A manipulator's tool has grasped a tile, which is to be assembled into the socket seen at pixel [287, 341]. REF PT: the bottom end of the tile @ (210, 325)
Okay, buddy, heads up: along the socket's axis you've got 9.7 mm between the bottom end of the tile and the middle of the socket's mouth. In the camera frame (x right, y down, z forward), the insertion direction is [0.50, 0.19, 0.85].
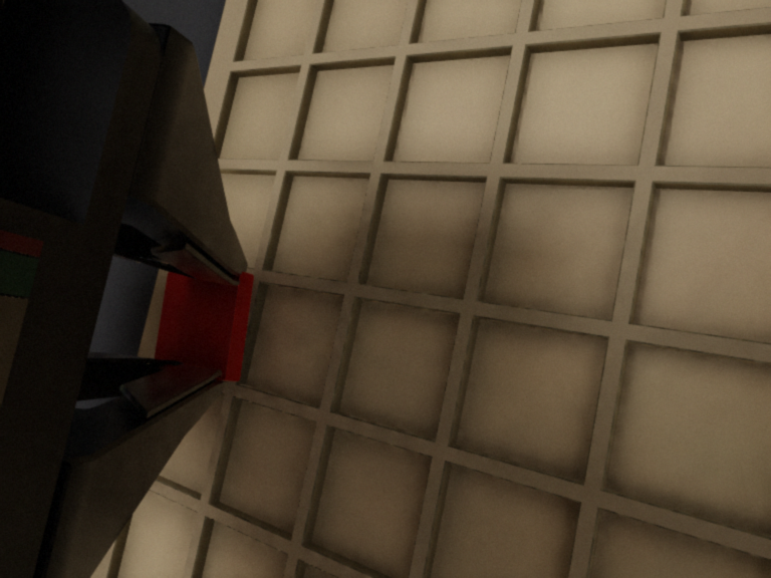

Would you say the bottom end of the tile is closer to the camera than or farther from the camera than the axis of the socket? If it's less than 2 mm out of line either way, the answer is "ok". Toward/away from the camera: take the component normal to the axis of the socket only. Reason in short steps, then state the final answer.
Leading end at (210, 325), socket at (287, 341)
Gap along the axis ≈ 9.7 mm
Pushed straight in, it lands at (238, 330)
Its miss has a component of 50.8 px farther from the camera
Scale that way ≈ 3.03 px/mm
Offset = 50.8 / 3.03 = 16.8 mm
Answer: Farther
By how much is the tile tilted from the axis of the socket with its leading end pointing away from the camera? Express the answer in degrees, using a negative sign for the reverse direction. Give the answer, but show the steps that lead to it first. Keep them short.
If it were straight, the tile would be seen about 47° from end-on
It's seen about 48° from end-on
Its back end leans 48 - 47 = 1° farther from the camera, so its leading end points closer to the camera
Answer: -1
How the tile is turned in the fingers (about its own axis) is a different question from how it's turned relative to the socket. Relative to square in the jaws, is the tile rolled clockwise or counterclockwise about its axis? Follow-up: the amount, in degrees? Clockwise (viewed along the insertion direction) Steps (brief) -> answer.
Across its leading end, its midline runs from (202, 377) to (217, 274)
Square in the fingers, that would run from (198, 376) to (221, 274)
So it's rolled about 7° counterclockwise
Answer: Counterclockwise, 7 degrees
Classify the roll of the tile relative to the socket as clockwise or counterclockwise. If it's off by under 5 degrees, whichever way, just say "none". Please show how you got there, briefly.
Across its leading end, its midline runs from (202, 377) to (217, 274)
Matched to the socket, that would run from (198, 376) to (221, 274)
So it's rolled about 7° counterclockwise
Answer: Counterclockwise
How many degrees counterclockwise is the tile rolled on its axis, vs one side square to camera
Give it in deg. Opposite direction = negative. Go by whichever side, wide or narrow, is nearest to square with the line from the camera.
5
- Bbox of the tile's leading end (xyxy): [167, 274, 255, 382]
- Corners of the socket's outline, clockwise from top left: (260, 281), (343, 295), (319, 408), (236, 384)
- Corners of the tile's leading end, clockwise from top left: (182, 274), (255, 274), (240, 382), (167, 373)
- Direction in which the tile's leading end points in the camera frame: [0.51, 0.18, 0.84]
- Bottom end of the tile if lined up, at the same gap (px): (261, 336)
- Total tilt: 1 degree
